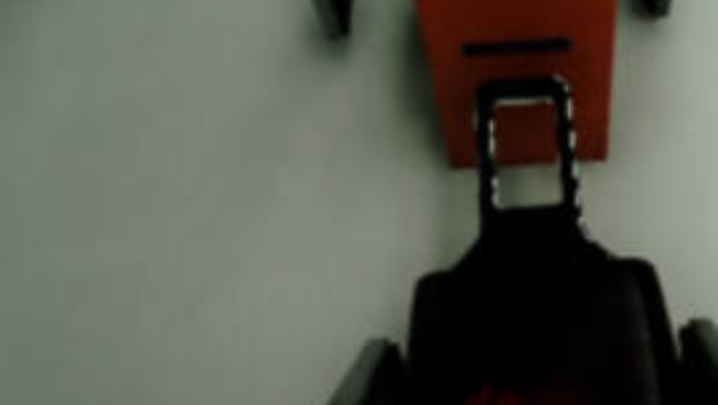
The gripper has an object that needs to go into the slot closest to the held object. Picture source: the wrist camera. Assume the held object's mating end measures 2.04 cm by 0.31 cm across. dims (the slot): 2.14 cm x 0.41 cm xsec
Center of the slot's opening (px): [516, 47]
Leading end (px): [521, 79]
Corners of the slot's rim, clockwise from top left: [466, 44], [565, 38], [566, 50], [468, 56]
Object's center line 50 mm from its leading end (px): [537, 318]
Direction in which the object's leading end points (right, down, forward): [-0.06, -0.91, 0.41]
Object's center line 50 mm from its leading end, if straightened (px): [533, 302]
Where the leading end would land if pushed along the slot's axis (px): [519, 51]

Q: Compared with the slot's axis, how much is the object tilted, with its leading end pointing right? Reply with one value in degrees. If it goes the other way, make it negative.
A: -0.8

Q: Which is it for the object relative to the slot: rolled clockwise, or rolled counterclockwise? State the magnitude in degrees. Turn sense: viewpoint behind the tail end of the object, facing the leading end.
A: Clockwise, 0.6°

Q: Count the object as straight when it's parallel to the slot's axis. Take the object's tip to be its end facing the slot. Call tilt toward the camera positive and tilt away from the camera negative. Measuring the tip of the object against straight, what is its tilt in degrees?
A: +12.6°

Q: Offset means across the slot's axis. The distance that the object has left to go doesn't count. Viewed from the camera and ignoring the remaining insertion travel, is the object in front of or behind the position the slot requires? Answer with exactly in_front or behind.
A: behind

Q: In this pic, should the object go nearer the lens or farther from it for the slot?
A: Nearer
